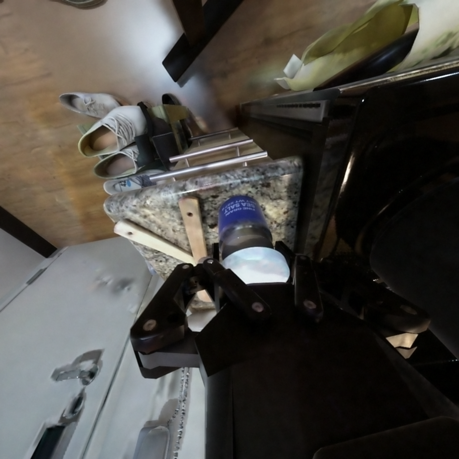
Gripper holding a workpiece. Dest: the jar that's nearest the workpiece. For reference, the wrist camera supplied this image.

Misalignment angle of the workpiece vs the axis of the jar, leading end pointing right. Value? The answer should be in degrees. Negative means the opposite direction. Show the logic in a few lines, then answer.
Leading end at (251, 270)
10 mm back along its center line: (253, 279)
If it were straight, that would be at (253, 279)
The difference has a component of 0.1 px left
At about 1.09 px/mm, that's 0.1 / 1.09 = 0.1 mm
Its back end leans asin(0.1 / 10) = 1° that way, so its leading end points right
Answer: 1

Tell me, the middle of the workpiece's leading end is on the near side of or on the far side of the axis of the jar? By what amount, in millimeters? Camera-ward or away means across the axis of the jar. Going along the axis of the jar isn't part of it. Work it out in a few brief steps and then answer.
Leading end at (251, 270), jar at (247, 254)
Gap along the axis ≈ 22.7 mm
Pushed straight on, it lands at (247, 252)
Its miss has a component of 2.3 px to the near side
Scale that way ≈ 0.6 px/mm
Offset = 2.3 / 0.6 = 3.8 mm
Answer: Near side, 3.8 mm
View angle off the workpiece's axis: 57 degrees
